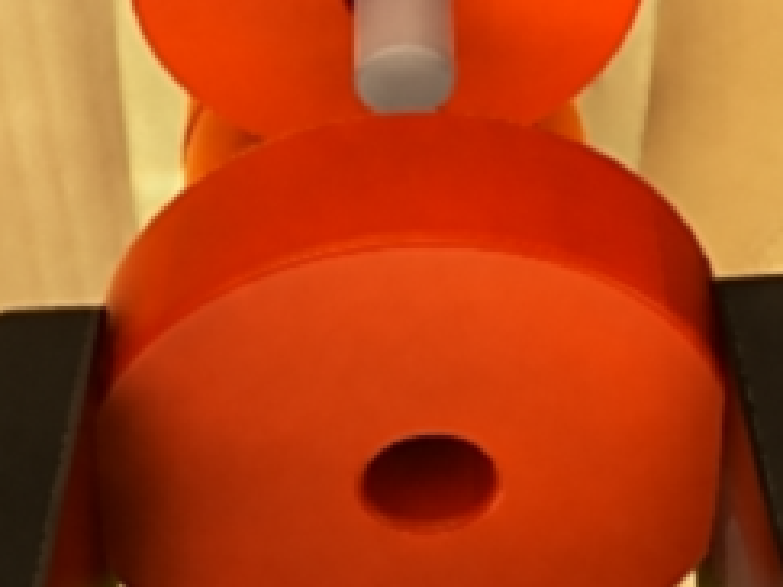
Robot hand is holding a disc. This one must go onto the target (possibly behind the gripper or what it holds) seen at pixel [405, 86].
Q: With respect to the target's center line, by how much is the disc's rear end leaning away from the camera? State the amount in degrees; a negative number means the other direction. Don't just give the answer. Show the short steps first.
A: Leading end at (415, 346)
10 mm back along its center line: (417, 482)
If it were straight, that would be at (419, 493)
The difference has a component of 10.4 px toward the camera
At about 10.62 px/mm, that's 10.4 / 10.62 = 1.0 mm
Its rear end leans asin(1.0 / 10) = 6° that way, so its leading end points away from the camera
=> -6

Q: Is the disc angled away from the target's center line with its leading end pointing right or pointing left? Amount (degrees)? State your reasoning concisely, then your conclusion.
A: Leading end at (415, 346)
10 mm back along its center line: (417, 482)
If it were straight, that would be at (419, 493)
The difference has a component of 1.6 px left
At about 18.09 px/mm, that's 1.6 / 18.09 = 0.1 mm
Its rear end leans asin(0.1 / 10) = 1° that way, so its leading end points right
=> right, 1°

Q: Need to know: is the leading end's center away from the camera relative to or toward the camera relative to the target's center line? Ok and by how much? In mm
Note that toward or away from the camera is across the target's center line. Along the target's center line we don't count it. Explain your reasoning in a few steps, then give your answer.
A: Leading end at (415, 346), target at (405, 86)
Gap along the axis ≈ 19.7 mm
Pushed straight on, it lands at (409, 108)
Its miss has a component of 21.7 px away from the camera
Scale that way ≈ 10.53 px/mm
Offset = 21.7 / 10.53 = 2.1 mm
=> away, 2.1 mm
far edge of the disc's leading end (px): (419, 549)
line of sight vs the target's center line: 45°
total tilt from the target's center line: 6°
